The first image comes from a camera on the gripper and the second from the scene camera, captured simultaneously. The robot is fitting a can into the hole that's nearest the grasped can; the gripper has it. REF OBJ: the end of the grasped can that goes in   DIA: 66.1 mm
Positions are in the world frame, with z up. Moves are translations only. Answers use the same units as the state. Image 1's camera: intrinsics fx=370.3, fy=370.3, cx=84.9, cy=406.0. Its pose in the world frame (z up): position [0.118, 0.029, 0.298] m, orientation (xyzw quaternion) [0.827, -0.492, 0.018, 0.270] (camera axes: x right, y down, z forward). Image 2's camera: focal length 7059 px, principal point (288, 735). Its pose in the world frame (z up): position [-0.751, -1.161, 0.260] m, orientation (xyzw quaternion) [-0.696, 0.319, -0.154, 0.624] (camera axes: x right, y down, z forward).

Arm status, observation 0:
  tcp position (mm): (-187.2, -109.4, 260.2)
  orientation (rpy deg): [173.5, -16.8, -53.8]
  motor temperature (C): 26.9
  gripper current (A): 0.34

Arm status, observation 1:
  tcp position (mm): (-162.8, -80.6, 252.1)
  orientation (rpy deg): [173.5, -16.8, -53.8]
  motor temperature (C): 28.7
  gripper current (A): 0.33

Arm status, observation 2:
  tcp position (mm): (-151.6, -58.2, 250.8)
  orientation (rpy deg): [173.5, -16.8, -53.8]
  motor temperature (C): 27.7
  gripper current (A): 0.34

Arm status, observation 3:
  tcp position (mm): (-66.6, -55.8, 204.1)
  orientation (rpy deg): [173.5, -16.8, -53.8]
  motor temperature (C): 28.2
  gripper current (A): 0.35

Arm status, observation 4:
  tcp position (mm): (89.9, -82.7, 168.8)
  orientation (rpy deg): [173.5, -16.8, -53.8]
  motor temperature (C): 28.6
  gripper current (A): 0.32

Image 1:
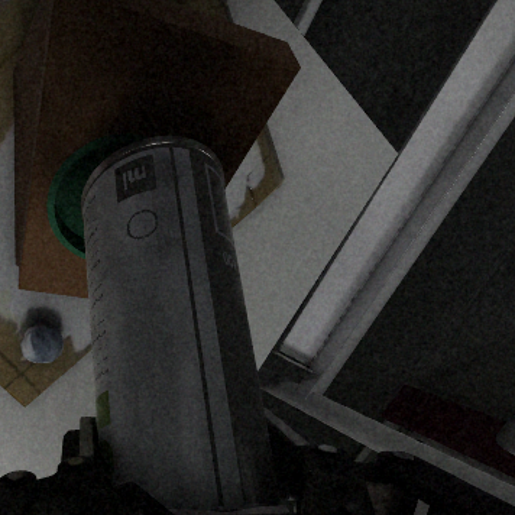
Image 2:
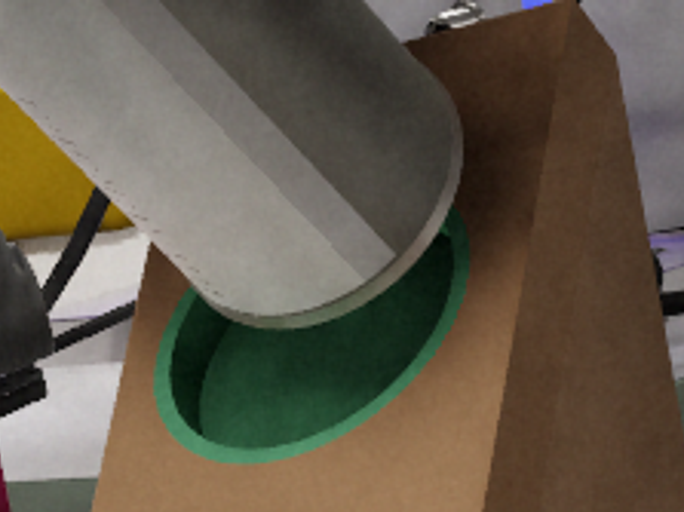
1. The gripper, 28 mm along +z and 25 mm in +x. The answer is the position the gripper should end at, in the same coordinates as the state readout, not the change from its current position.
(114.9, -82.7, 196.8)

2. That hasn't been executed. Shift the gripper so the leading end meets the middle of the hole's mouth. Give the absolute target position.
(84.2, -79.0, 142.8)

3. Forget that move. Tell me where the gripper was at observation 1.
(-162.8, -80.6, 252.1)
